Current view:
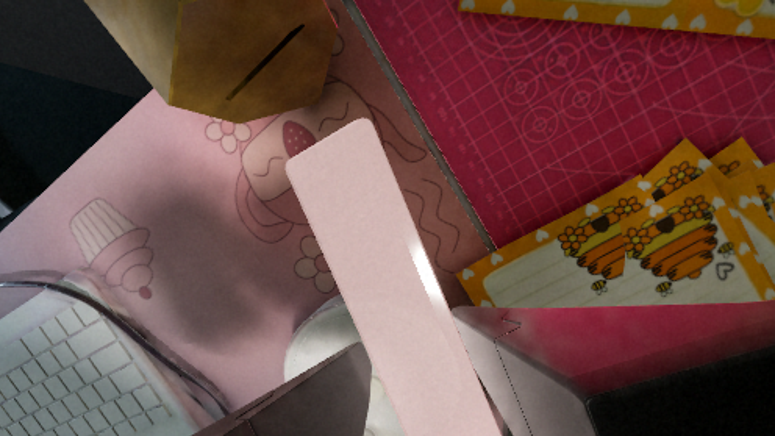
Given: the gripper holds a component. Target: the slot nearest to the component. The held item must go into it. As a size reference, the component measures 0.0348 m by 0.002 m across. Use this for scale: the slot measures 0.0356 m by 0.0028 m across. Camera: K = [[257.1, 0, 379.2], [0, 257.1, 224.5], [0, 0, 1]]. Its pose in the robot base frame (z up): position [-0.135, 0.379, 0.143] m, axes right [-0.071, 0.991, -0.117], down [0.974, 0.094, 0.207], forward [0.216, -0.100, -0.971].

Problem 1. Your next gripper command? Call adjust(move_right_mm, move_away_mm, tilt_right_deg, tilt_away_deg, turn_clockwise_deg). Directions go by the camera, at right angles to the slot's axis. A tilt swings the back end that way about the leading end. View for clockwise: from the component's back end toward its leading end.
adjust(-0.2, 5.6, 14, 1, 12)

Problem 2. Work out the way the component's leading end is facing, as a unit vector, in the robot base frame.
[-0.88, -0.46, -0.06]

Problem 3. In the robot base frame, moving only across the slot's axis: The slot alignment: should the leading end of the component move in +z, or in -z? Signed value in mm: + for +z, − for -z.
-5.4

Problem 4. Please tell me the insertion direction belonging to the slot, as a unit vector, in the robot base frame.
[-0.76, -0.65, 0.00]

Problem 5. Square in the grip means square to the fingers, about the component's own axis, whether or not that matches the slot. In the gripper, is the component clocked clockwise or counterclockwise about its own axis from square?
counterclockwise

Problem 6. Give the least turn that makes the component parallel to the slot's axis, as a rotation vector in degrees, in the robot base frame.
[-2, 2, 13]

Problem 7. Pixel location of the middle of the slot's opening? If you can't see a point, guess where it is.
[263, 63]

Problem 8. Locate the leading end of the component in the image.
[322, 141]

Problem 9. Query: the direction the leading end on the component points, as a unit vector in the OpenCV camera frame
[-0.39, -0.92, -0.09]

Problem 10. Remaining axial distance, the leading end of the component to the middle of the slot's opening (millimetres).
32.5 mm

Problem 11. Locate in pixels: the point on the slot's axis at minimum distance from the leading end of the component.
[324, 145]

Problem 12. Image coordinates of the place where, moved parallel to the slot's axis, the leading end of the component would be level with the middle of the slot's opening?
[256, 53]

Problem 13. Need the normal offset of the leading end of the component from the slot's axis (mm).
5.6 mm

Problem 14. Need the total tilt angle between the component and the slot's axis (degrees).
14°
